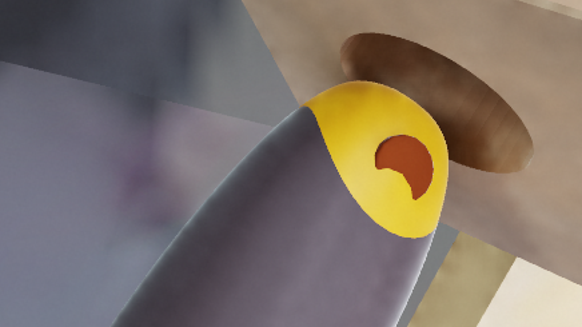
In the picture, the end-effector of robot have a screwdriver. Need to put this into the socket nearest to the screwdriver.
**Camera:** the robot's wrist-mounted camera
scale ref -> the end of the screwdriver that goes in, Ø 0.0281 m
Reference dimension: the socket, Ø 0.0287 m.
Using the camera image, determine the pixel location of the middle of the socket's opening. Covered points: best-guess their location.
(433, 106)
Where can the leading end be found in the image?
(401, 107)
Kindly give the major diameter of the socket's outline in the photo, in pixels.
222 px
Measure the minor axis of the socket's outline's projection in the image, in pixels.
89 px
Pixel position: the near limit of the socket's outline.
(461, 65)
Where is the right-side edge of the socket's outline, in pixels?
(527, 166)
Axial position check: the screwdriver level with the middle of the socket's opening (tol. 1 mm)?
Yes
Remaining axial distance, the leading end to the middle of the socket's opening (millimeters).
0.4 mm
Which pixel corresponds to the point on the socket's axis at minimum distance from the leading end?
(431, 108)
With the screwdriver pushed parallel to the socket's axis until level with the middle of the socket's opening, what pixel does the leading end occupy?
(403, 105)
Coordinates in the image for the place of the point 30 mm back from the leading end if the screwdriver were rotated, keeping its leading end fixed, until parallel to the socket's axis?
(280, 292)
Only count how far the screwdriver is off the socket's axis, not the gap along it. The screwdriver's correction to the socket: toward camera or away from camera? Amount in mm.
Toward camera, 5.2 mm.
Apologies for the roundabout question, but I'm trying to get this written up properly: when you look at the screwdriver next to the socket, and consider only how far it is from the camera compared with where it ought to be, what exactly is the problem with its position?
It's too far from the camera
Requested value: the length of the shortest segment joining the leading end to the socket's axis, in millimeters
6.2 mm
